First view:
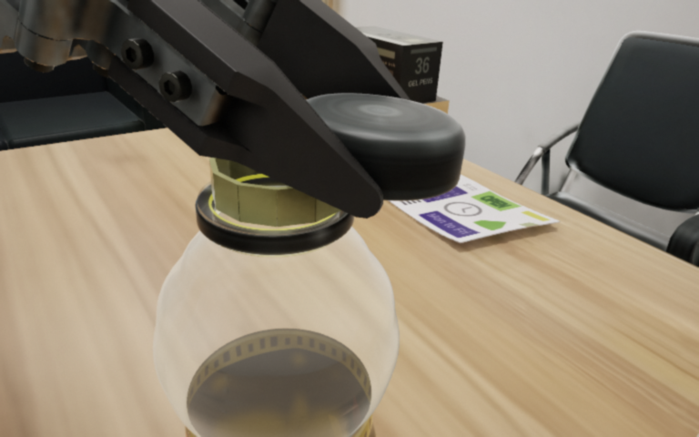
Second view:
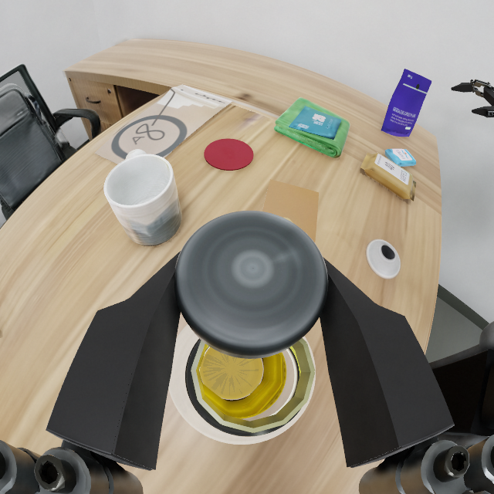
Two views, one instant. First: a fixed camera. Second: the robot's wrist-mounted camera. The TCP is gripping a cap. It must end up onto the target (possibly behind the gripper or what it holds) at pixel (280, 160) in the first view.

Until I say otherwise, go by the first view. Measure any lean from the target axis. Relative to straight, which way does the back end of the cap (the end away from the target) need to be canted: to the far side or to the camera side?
Camera side

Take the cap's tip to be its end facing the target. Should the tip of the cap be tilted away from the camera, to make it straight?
Yes

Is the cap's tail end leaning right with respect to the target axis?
Yes

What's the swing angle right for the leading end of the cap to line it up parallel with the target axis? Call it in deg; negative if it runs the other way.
4

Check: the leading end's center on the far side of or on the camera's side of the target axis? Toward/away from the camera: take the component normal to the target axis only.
Camera's side

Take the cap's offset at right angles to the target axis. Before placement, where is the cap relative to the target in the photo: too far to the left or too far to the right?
It's too far to the right.
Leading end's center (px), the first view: (372, 166)
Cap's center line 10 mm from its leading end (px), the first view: (377, 125)
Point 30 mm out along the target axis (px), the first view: (278, 36)
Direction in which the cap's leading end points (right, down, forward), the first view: [-0.11, 0.90, 0.43]
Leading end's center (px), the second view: (250, 288)
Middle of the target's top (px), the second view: (255, 373)
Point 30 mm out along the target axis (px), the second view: (279, 377)
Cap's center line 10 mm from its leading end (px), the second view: (252, 274)
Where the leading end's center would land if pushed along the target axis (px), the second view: (249, 291)
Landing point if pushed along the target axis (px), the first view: (371, 177)

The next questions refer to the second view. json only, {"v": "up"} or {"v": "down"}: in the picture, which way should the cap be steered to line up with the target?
{"v": "down"}

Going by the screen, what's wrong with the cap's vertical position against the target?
It's high
